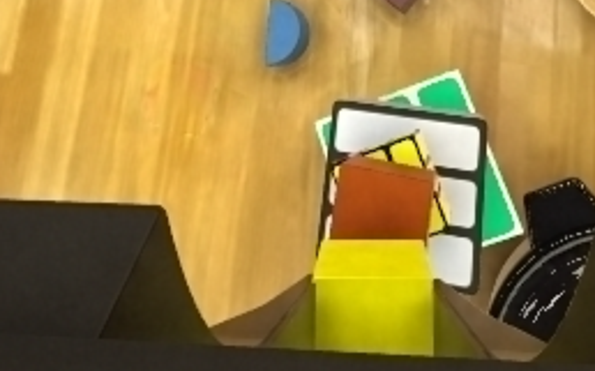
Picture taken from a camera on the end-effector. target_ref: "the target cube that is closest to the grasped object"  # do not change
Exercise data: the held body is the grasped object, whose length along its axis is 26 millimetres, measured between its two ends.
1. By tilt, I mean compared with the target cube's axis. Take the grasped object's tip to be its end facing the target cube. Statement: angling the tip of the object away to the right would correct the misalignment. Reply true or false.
true
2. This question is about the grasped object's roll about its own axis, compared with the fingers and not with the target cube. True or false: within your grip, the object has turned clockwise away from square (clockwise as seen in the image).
False
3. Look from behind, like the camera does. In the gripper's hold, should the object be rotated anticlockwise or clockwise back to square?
It should be rotated clockwise by 2 degrees.
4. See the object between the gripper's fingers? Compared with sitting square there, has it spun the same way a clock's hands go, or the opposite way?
It has spun the opposite way to a clock's hands, by 2°.
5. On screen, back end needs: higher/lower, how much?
Higher, 5°
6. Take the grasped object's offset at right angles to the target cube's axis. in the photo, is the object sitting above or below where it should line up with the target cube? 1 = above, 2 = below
2
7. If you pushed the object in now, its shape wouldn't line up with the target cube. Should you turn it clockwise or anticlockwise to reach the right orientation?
Turn it clockwise.
